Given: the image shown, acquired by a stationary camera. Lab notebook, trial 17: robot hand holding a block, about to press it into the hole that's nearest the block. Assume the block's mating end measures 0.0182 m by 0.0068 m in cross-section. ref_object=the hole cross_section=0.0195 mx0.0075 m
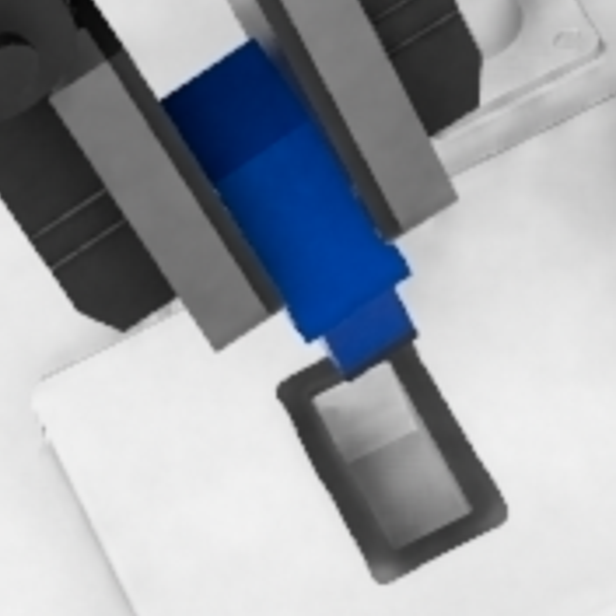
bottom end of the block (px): [327, 283]
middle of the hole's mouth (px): [389, 450]
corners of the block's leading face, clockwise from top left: [237, 232], [307, 186], [420, 335], [349, 383]
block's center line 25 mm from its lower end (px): [237, 117]
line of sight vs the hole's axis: 39.7 deg
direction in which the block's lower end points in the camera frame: [0.29, 0.52, 0.81]

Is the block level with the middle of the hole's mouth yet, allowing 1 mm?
no
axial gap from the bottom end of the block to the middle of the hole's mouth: 23.2 mm

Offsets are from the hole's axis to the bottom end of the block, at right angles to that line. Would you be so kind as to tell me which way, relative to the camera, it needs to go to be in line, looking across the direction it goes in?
Away from the camera

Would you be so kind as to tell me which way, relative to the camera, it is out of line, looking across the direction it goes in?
Toward the camera

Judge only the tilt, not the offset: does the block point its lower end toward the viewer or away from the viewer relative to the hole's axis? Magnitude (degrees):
away, 6.4 deg

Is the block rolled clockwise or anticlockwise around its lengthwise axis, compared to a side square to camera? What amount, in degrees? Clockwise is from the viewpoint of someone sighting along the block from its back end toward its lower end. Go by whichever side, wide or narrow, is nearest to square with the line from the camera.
anticlockwise, 6.8 deg

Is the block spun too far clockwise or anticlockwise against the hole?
anticlockwise

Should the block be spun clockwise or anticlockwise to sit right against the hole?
clockwise
